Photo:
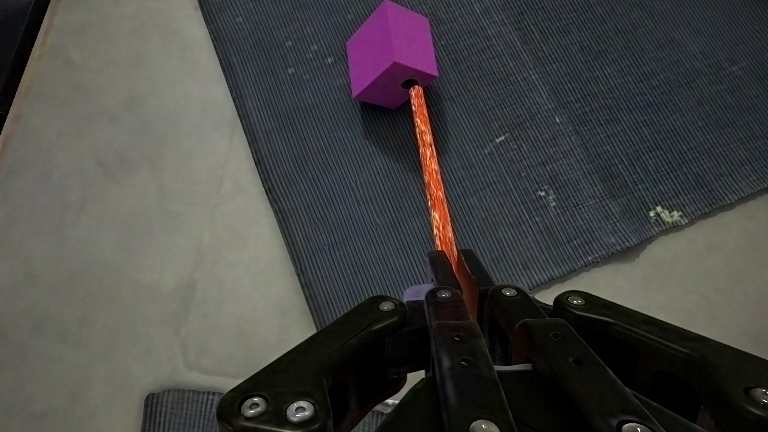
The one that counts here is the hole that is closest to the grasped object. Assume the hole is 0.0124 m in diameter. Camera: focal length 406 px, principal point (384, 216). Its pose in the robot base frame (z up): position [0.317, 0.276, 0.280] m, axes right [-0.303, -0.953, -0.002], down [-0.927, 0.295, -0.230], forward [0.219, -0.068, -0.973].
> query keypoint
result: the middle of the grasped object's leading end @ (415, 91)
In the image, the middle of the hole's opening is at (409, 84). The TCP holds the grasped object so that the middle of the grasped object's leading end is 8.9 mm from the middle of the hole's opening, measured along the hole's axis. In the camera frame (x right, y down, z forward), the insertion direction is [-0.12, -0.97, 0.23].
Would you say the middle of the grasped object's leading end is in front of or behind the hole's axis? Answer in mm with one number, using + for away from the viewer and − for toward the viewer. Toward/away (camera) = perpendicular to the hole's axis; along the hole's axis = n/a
-5
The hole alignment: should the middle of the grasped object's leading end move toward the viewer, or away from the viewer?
away
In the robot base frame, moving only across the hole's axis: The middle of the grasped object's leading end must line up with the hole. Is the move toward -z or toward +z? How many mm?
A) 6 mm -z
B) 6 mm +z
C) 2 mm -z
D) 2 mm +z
A
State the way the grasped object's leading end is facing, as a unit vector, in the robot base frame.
[0.86, -0.22, -0.47]
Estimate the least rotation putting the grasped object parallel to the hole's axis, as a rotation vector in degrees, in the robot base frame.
[-5, -27, 3]
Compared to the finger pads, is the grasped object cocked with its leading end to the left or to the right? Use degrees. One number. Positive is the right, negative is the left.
-2
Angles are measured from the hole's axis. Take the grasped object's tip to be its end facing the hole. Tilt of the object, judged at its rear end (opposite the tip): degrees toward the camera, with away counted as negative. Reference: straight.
28°
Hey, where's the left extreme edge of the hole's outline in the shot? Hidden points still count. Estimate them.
(400, 86)
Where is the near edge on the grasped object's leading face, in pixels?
(414, 85)
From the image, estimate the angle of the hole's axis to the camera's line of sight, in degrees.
60°
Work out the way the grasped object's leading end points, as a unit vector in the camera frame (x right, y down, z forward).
[-0.05, -0.75, 0.66]
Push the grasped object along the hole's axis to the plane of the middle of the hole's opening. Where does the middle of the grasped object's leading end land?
(413, 79)
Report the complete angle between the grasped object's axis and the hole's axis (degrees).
28°
